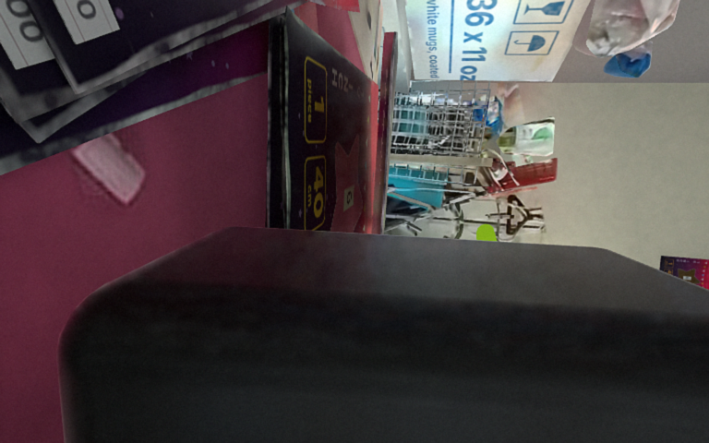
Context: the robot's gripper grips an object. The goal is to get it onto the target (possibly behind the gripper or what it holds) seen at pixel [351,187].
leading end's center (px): [375, 182]
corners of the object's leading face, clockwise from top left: [383, 32], [391, 31], [362, 441], [371, 221]
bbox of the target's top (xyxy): [294, 8, 379, 384]
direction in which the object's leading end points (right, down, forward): [-1.00, -0.06, 0.04]
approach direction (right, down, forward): [-0.98, -0.07, 0.20]
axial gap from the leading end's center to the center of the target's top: 24 mm
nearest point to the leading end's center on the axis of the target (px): [382, 189]
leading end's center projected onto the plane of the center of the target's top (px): [340, 180]
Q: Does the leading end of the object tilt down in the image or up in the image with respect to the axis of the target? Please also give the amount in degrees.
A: 0°
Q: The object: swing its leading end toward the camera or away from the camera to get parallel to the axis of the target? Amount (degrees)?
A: 10° away
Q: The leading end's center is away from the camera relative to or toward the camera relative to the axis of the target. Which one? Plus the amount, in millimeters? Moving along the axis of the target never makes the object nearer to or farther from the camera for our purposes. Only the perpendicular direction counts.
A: Can't tell exactly from this view: somewhere between 36 mm toward and 22 mm toward. I'd look again from closer, or from another side.
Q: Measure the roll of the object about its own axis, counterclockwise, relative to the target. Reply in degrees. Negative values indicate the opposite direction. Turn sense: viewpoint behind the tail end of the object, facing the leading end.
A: 14
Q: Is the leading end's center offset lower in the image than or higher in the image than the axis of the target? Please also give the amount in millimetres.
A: 4 mm higher
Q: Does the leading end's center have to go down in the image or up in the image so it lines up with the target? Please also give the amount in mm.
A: 4 mm down
